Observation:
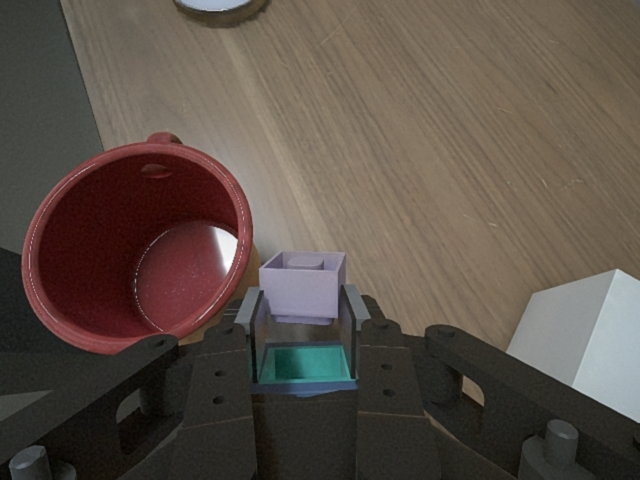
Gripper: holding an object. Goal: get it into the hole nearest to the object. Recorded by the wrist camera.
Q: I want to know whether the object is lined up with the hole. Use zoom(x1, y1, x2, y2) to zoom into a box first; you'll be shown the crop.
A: zoom(210, 210, 390, 390)
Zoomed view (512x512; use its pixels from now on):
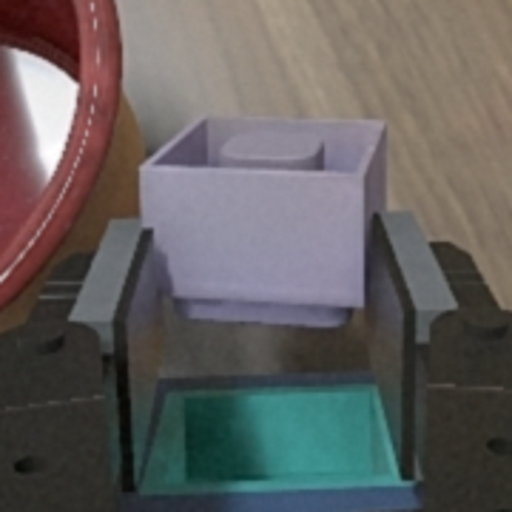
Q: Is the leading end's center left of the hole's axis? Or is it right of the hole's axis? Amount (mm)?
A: 0 mm
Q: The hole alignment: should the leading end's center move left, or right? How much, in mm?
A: 0 mm
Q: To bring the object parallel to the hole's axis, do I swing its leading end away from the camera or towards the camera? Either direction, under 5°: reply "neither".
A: towards
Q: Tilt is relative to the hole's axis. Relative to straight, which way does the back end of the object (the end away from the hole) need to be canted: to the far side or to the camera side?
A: Far side
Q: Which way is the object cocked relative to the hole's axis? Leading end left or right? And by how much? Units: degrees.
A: 0°
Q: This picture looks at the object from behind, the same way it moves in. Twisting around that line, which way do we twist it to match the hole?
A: Counterclockwise.
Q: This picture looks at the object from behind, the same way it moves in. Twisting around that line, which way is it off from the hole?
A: Clockwise.
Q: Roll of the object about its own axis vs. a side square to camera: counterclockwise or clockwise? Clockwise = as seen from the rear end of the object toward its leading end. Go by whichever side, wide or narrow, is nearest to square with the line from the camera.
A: clockwise
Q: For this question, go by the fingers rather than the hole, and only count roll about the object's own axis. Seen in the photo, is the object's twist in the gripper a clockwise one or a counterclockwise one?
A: It's a clockwise twist.
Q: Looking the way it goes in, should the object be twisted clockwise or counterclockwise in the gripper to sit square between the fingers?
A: It should be twisted counterclockwise in the gripper.
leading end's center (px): (275, 288)
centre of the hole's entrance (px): (277, 432)
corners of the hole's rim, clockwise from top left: (183, 397), (370, 391), (392, 475), (163, 484)
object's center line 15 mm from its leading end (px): (274, 197)
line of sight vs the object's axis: 67°
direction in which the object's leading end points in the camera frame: [0.01, 0.98, 0.20]
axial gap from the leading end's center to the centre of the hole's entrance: 23 mm
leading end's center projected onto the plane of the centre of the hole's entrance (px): (279, 432)
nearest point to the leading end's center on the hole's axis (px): (274, 288)
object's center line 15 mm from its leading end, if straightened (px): (273, 194)
